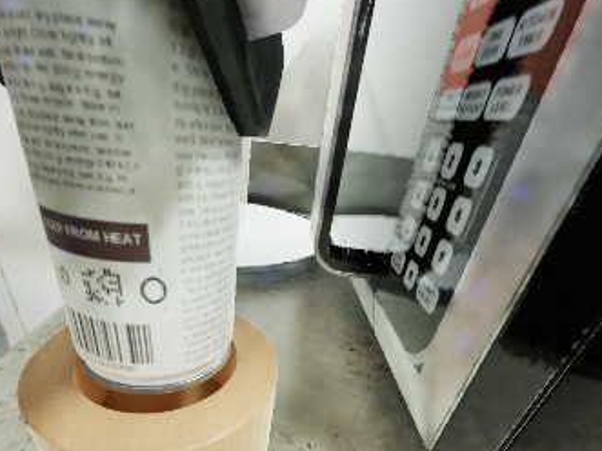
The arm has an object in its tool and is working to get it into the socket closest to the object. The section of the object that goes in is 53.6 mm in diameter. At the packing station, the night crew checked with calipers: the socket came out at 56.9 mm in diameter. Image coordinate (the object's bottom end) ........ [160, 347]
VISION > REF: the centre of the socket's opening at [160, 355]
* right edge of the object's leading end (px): [229, 340]

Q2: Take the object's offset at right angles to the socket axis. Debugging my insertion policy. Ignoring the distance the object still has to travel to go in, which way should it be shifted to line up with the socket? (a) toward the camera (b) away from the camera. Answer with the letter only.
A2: a

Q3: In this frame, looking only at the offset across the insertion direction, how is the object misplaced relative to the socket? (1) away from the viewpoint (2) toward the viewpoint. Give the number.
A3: 1
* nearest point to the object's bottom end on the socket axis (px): [159, 352]
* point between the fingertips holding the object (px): [160, 99]

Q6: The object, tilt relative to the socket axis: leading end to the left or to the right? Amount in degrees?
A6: left, 1 deg

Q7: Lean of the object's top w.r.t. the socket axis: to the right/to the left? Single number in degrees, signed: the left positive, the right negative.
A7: -1

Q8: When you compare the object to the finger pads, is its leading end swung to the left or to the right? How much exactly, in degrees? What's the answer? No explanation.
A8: left, 1 deg
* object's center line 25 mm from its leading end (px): [154, 285]
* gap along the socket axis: 2 mm
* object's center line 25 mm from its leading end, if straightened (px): [153, 286]
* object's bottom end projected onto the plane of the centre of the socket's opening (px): [160, 350]
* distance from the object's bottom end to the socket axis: 3 mm
